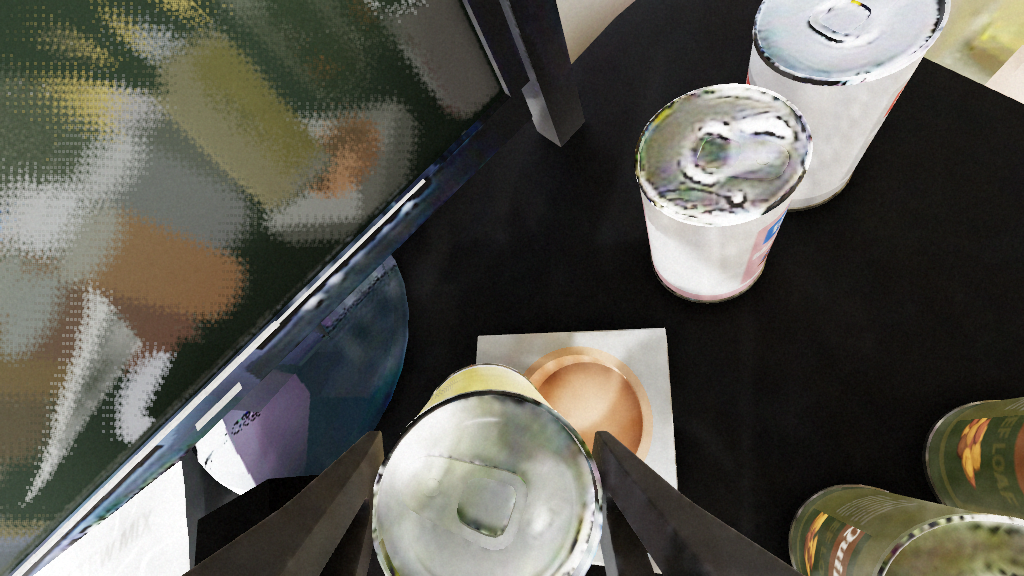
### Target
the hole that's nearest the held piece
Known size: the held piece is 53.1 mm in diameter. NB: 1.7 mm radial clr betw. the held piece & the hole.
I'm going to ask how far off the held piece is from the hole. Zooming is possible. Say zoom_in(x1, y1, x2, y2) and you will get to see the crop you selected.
zoom_in(190, 76, 690, 576)
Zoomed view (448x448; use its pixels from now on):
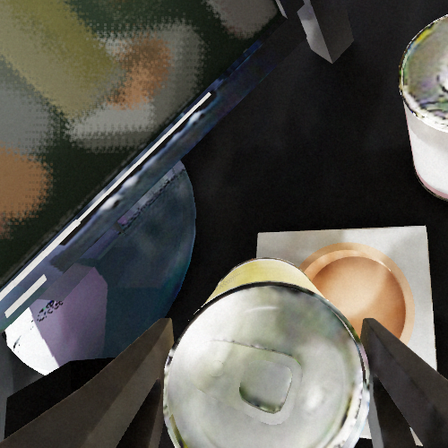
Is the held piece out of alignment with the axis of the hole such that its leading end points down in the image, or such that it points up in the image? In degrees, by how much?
up, 10°
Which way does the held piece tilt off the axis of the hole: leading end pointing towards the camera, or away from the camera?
away
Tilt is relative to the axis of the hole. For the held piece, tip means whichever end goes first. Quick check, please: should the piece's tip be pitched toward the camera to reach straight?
Yes
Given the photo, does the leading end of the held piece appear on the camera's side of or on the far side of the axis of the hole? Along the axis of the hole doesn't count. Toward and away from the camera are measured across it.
far side
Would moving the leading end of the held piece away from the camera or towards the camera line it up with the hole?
towards
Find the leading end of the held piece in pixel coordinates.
(265, 313)
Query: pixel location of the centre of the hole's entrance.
(346, 306)
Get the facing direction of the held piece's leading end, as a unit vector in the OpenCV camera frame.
[-0.06, 0.10, 0.99]
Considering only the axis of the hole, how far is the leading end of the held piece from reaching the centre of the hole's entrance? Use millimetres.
Unclear from nearly end-on: probably 17 to 39 mm. A look from the side would settle it.
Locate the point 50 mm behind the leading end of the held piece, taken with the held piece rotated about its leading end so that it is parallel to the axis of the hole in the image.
(210, 307)
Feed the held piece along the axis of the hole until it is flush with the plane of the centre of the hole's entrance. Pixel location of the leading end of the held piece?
(280, 315)
